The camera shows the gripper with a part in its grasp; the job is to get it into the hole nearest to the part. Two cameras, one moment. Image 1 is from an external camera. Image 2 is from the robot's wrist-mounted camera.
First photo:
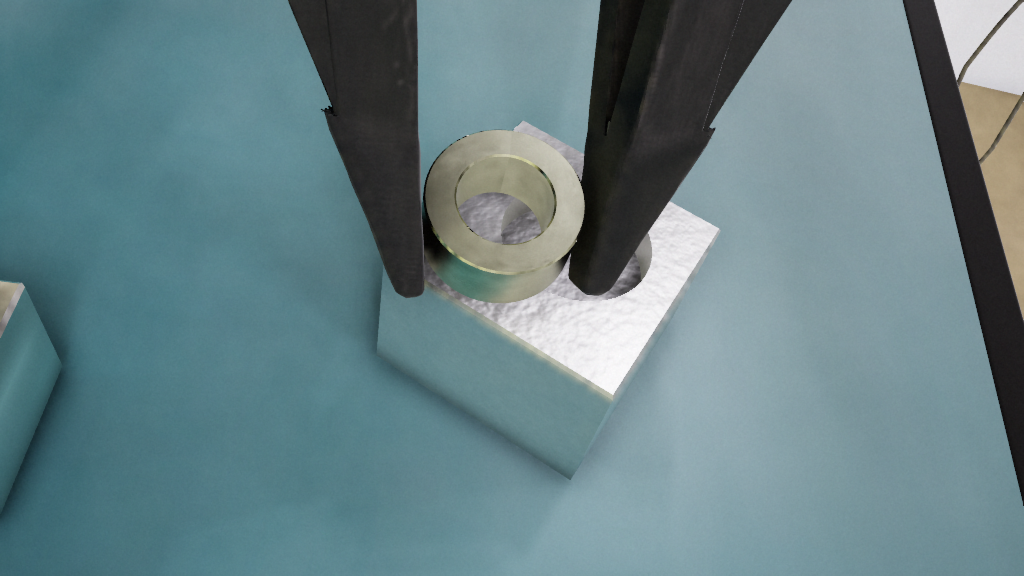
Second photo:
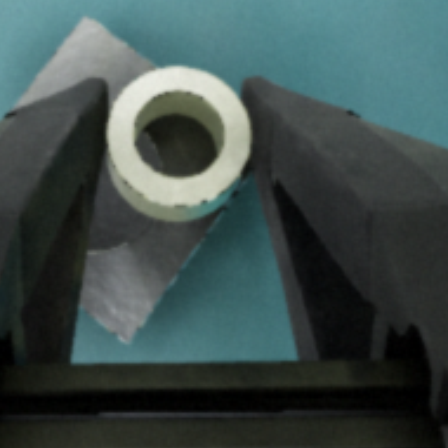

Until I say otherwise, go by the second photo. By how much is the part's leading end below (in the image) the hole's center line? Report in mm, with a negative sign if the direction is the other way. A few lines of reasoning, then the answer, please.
Leading end at x=175, y=153, hole at x=90, y=179
Gap along the axis ≈ 5.7 mm
Pushed straight in, it lands at x=174, y=155
Its miss has a component of 24.2 px toward the top of the picture
Scale that way ≈ 5.35 px/mm
Offset = 24.2 / 5.35 = 4.5 mm
Answer: -4.5
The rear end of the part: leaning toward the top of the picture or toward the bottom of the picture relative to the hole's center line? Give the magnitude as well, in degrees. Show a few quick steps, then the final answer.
Leading end at x=175, y=153
10 mm back along its center line: x=178, y=137
If it were straight, that would be at x=176, y=150
The difference has a component of 13.8 px toward the top of the picture
At about 5.84 px/mm, that's 13.8 / 5.84 = 2.4 mm
Its rear end leans asin(2.4 / 10) = 14° that way, so its leading end points toward the bottom of the picture
Answer: 14° up
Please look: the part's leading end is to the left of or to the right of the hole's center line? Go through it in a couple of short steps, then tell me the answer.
Leading end at x=175, y=153, hole at x=90, y=179
Gap along the axis ≈ 5.7 mm
Pushed straight in, it lands at x=174, y=155
Its miss has a component of 83.9 px to the right
Scale that way ≈ 5.3 px/mm
Offset = 83.9 / 5.3 = 15.8 mm
Answer: Right
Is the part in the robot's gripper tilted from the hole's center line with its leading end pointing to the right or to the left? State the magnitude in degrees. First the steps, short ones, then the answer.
Leading end at x=175, y=153
10 mm back along its center line: x=178, y=137
If it were straight, that would be at x=176, y=150
The difference has a component of 2.2 px to the right
At about 5.82 px/mm, that's 2.2 / 5.82 = 0.4 mm
Its rear end leans asin(0.4 / 10) = 2° that way, so its leading end points to the left
Answer: 2° left
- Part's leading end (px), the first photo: x=495, y=233
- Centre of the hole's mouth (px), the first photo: x=577, y=238
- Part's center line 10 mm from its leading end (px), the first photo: x=504, y=204
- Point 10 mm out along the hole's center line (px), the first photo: x=590, y=200
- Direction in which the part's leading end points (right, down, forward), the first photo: [-0.14, 0.39, 0.91]
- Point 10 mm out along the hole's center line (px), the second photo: x=86, y=178
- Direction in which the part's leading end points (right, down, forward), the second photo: [-0.02, 0.39, 0.92]
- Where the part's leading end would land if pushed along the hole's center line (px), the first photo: x=490, y=255
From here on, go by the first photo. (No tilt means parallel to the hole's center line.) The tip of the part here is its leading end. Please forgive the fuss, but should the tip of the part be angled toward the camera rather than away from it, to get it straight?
Yes
